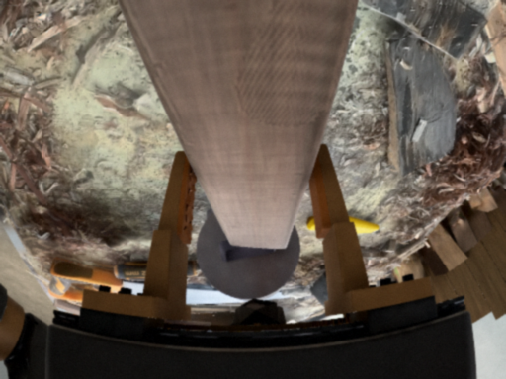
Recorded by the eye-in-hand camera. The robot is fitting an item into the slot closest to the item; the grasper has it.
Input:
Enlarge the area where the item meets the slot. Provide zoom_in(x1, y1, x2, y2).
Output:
zoom_in(180, 90, 400, 310)
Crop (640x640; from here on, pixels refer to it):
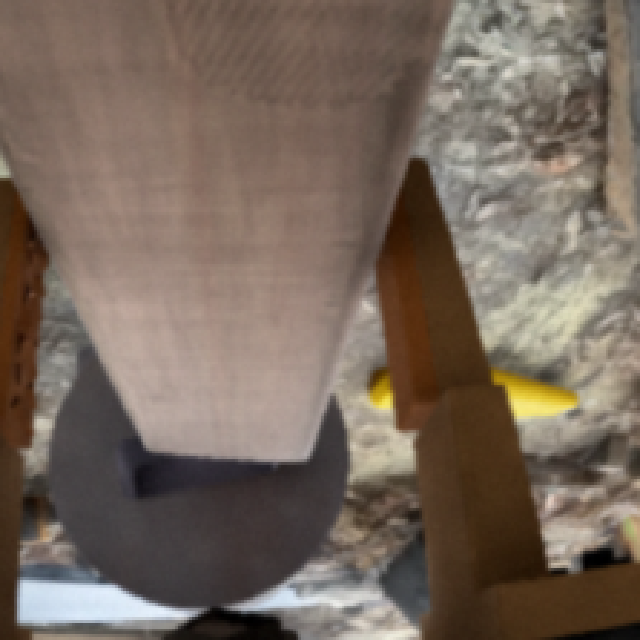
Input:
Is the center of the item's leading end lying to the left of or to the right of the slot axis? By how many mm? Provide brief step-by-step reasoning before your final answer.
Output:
Leading end at [230, 435], slot at [196, 455]
Gap along the axis ≈ 10.1 mm
Pushed straight in, it lands at [231, 444]
Its miss has a component of 34.9 px to the right
Scale that way ≈ 3.27 px/mm
Offset = 34.9 / 3.27 = 10.7 mm
Final answer: right, 10.7 mm
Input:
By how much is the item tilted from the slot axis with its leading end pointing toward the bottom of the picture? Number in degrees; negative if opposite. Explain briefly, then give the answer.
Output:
Leading end at [230, 435]
50 mm back along its center line: [225, 382]
If it were straight, that would be at [223, 378]
The difference has a component of 3.3 px toward the bottom of the picture
At about 4.05 px/mm, that's 3.3 / 4.05 = 0.8 mm
Its tail end leans asin(0.8 / 50) = 1° that way, so its leading end points toward the top of the picture
Final answer: -1
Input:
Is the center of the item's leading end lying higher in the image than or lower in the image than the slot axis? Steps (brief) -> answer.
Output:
Leading end at [230, 435], slot at [196, 455]
Gap along the axis ≈ 10.1 mm
Pushed straight in, it lands at [231, 444]
Its miss has a component of 11.1 px toward the top of the picture
Scale that way ≈ 3.15 px/mm
Offset = 11.1 / 3.15 = 3.5 mm
Final answer: higher
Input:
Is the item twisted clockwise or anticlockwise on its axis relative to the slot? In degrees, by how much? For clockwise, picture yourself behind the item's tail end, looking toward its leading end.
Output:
clockwise, 16°
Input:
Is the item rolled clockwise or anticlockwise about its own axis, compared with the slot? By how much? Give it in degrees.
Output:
clockwise, 16°
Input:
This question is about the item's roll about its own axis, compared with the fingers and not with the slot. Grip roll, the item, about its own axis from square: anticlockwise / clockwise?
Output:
clockwise
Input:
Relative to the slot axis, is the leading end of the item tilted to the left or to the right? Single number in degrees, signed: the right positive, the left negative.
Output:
-1
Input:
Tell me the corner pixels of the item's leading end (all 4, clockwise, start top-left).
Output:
[167, 407], [297, 415], [295, 463], [162, 455]
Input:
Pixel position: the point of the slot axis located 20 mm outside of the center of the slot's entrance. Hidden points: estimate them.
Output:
[191, 438]
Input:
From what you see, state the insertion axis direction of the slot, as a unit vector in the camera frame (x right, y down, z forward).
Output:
[0.05, 0.44, 0.90]
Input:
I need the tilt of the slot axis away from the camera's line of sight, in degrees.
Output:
14°
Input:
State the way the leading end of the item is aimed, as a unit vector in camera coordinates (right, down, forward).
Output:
[0.05, 0.43, 0.90]
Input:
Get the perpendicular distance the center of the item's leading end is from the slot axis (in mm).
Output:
11.2 mm
